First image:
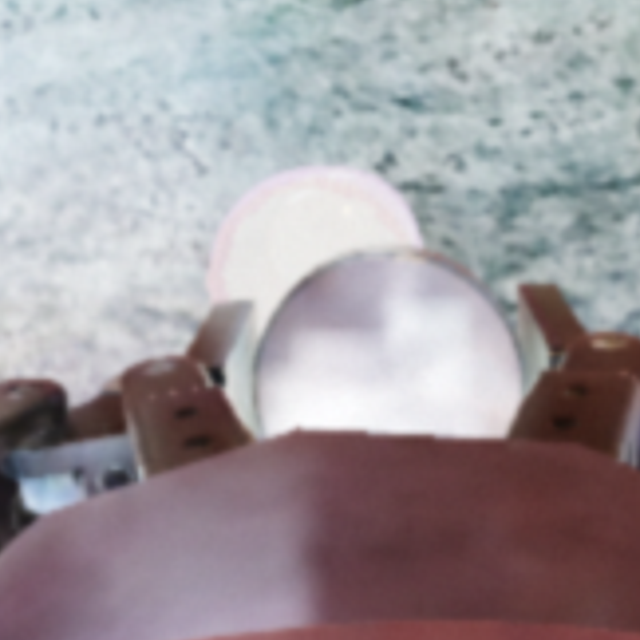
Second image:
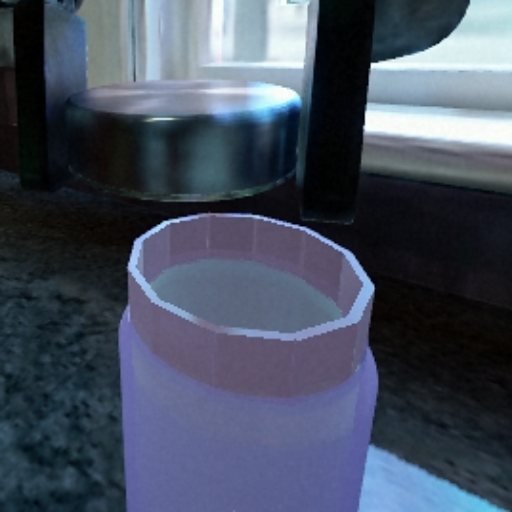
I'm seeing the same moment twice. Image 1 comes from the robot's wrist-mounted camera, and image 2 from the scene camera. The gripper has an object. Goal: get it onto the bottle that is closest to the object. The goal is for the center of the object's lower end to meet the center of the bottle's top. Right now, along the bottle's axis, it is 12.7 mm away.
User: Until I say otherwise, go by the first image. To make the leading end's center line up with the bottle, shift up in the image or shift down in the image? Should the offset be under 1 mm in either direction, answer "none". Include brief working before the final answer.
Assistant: Leading end at [390, 373], bottle at [310, 285]
Gap along the axis ≈ 12.7 mm
Pushed straight on, it lands at [390, 360]
Its miss has a component of 74.9 px down in the image
Scale that way ≈ 5.42 px/mm
Offset = 74.9 / 5.42 = 13.8 mm
=> Up
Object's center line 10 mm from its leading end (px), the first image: [389, 385]
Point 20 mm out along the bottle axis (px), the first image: [300, 298]
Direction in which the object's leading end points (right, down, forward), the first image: [0.04, -0.21, 0.98]
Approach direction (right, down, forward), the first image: [0.03, -0.21, 0.98]
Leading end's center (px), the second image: [176, 159]
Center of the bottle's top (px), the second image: [240, 260]
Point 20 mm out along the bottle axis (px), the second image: [245, 148]
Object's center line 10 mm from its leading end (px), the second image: [176, 112]
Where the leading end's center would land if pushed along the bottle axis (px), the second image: [176, 215]
